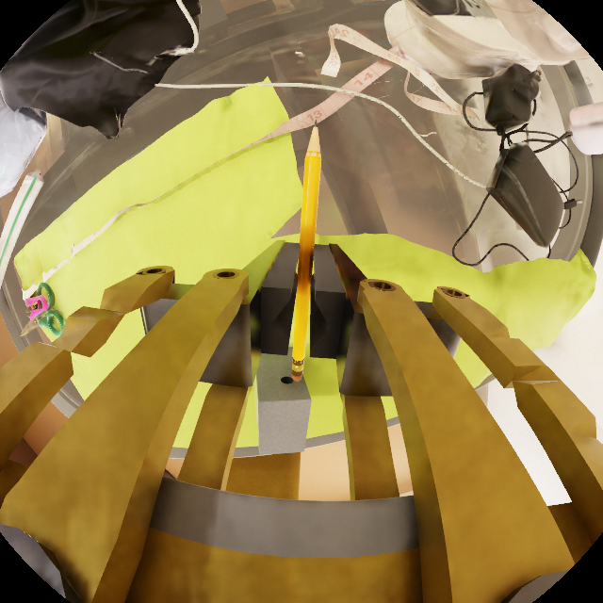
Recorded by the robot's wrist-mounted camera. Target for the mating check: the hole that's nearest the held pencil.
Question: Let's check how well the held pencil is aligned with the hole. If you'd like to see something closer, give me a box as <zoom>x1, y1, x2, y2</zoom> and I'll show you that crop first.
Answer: <zoom>260, 320, 360, 420</zoom>
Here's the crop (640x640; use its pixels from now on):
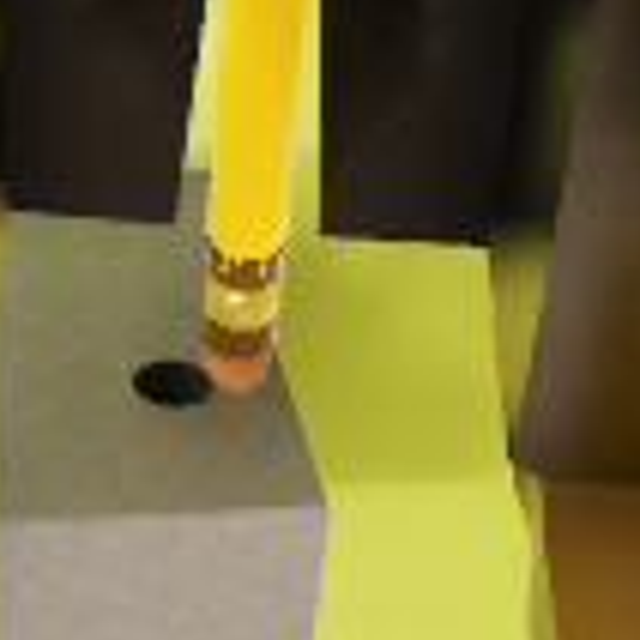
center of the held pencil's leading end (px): [236, 376]
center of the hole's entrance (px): [172, 383]
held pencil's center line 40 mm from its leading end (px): [261, 36]
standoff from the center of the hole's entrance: 3.0 mm
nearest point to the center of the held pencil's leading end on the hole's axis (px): [174, 359]
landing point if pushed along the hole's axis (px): [233, 400]
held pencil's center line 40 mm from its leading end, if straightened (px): [269, 9]
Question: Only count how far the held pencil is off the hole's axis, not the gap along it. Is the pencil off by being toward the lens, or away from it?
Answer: Toward the lens, 2.1 mm.
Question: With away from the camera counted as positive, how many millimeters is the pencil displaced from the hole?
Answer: -2.1 mm
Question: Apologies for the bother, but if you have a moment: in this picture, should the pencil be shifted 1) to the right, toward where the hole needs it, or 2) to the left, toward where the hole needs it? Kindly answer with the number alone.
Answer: 2
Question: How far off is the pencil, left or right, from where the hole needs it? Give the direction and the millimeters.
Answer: 6.3 mm right
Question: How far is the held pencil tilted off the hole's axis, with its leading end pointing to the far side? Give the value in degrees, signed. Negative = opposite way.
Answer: 7
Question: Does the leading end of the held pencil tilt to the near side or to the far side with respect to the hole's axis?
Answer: far side
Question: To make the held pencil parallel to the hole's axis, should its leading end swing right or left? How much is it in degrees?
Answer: left, 1°
